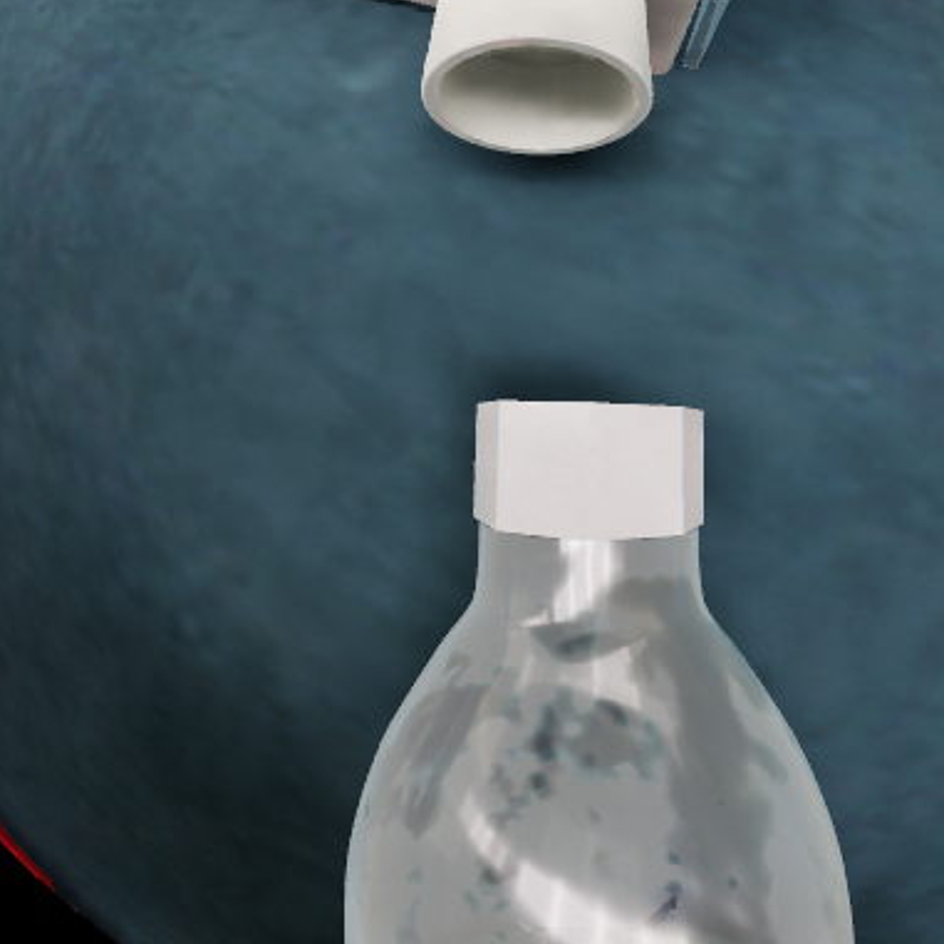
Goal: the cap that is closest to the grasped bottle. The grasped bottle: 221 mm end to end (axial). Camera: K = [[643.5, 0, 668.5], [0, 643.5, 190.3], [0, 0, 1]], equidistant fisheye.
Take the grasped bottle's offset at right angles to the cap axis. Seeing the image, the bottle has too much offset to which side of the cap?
The right
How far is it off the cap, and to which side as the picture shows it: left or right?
6.8 mm to the right
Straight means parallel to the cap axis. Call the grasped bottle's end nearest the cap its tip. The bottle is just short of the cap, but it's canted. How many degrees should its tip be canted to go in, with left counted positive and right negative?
+3°
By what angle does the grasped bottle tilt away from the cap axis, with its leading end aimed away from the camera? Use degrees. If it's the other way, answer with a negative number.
-1
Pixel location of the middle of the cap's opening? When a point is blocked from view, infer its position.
(536, 104)
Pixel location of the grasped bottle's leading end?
(590, 408)
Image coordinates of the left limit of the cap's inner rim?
(436, 104)
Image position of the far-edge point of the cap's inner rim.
(538, 149)
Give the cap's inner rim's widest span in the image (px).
202 px
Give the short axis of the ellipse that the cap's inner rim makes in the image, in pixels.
103 px
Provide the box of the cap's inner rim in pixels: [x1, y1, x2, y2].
[435, 46, 637, 149]
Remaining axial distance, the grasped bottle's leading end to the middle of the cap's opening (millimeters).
40.5 mm
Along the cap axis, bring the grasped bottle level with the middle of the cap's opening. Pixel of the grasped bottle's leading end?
(585, 105)
